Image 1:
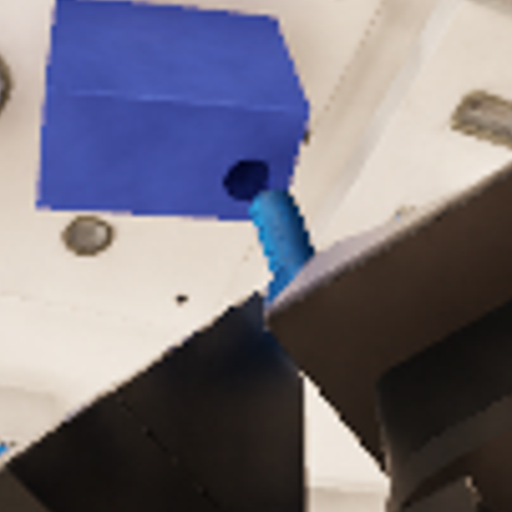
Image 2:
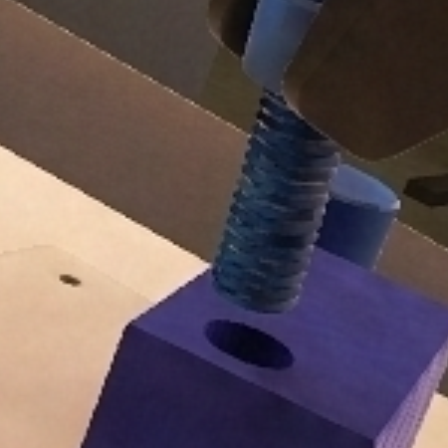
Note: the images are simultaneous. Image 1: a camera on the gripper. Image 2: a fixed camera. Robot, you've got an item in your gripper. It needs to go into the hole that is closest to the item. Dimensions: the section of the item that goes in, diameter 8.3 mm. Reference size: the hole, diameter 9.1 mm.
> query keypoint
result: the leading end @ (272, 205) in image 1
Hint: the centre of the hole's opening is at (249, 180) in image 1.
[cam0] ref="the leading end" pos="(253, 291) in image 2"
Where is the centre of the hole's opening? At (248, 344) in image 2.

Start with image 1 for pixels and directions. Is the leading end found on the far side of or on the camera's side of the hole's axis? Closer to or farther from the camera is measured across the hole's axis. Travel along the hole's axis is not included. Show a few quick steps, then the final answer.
Image 1: leading end at (272, 205), hole at (249, 180)
Image 2: leading end at (253, 291), hole at (248, 344)
Let g be the gap along the axis, d the offset away from image 1's camera, and s the offset to the right in image 1
s ≈ 2.9 mm
In image 1 it looks 5.2 mm out along the axis: 0.61 g + 0.8 d - 0.01 s = 5.2
In image 2 it looks 4.5 mm out along the axis: 0.93 g - 0.08 d - 0.36 s = 4.5
Solving: g = 6.1 mm, d = 1.9 mm
Final answer: far side

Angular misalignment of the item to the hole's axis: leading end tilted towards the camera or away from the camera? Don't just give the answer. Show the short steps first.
If it were straight, the item would be seen about 39° from end-on
It's seen about 45° from end-on
Its back end leans 45 - 39 = 6° away from the camera, so its leading end points towards the camera
Final answer: towards
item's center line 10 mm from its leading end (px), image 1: (286, 245)
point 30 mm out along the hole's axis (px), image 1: (277, 296)
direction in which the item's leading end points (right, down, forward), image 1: [-0.26, -0.69, 0.68]
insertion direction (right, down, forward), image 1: [-0.19, -0.64, 0.75]
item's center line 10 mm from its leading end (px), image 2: (281, 191)
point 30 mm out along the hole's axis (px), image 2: (363, 47)
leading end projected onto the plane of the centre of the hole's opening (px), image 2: (230, 351)
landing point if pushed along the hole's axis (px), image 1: (267, 184)
